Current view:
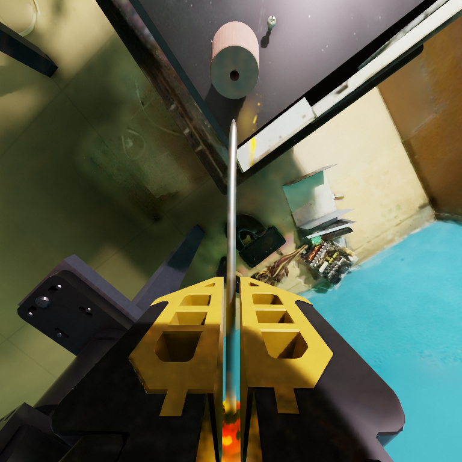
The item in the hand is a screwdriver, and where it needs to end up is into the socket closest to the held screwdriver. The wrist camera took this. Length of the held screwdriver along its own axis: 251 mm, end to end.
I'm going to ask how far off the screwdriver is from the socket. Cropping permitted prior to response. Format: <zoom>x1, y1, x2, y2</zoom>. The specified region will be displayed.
<zoom>180, 50, 300, 170</zoom>
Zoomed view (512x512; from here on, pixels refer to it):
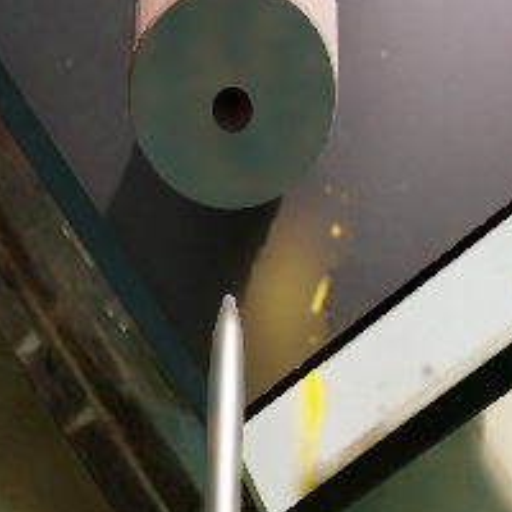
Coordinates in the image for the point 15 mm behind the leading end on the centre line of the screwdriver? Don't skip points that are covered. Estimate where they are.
(227, 404)
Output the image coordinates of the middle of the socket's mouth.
(232, 110)
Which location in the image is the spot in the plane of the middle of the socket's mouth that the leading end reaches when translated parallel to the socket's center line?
(232, 111)
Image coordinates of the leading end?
(228, 298)
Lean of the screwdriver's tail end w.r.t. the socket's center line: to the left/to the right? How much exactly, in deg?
0 degrees
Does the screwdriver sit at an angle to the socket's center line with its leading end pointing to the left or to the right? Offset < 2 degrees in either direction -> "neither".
neither
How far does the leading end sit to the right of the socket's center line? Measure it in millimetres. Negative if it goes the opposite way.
0.0
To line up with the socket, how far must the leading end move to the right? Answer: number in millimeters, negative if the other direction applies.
0.0
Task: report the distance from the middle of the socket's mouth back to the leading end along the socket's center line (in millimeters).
32.6
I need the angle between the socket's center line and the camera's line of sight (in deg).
35
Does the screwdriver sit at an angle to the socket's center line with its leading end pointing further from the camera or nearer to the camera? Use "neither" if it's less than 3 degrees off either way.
nearer
